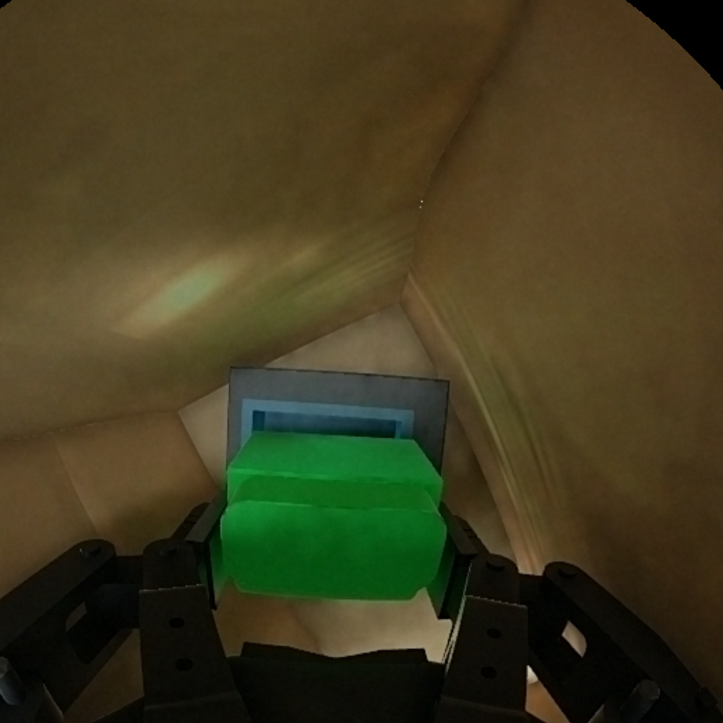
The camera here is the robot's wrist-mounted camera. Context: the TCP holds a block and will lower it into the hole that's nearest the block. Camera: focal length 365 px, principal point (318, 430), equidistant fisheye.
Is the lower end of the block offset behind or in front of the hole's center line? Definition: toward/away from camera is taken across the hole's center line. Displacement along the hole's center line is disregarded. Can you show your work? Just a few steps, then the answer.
Leading end at (329, 505), hole at (321, 485)
Gap along the axis ≈ 9.0 mm
Pushed straight in, it lands at (331, 498)
Its miss has a component of 9.0 px away from the viewer
Scale that way ≈ 2.27 px/mm
Offset = 9.0 / 2.27 = 4.0 mm
Answer: behind
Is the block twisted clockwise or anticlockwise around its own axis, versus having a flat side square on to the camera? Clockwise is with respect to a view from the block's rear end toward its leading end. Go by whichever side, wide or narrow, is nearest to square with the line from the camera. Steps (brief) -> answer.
Across its leading end, its midline runs from (254, 500) to (404, 508)
Square to the camera, that would run from (254, 504) to (405, 504)
So it's rolled about 3° clockwise
Answer: clockwise
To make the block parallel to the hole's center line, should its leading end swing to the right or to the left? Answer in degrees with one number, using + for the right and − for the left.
7
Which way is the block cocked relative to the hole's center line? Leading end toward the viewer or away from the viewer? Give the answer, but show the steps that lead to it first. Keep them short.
Leading end at (329, 505)
50 mm back along its center line: (329, 587)
If it were straight, that would be at (314, 563)
The difference has a component of 20.2 px away from the viewer
At about 3.12 px/mm, that's 20.2 / 3.12 = 6.5 mm
Its rear end leans asin(6.5 / 50) = 7° that way, so its leading end points toward the viewer
Answer: toward
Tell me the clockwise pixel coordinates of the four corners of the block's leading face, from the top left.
(253, 430), (414, 439), (394, 565), (256, 558)
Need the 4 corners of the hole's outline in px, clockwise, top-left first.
(252, 410), (401, 420), (386, 555), (249, 541)
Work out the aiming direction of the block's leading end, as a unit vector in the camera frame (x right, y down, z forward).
[0.03, -0.28, 0.96]
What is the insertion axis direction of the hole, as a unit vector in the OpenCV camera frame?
[0.11, -0.12, 0.99]
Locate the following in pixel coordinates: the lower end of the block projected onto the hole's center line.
(319, 491)
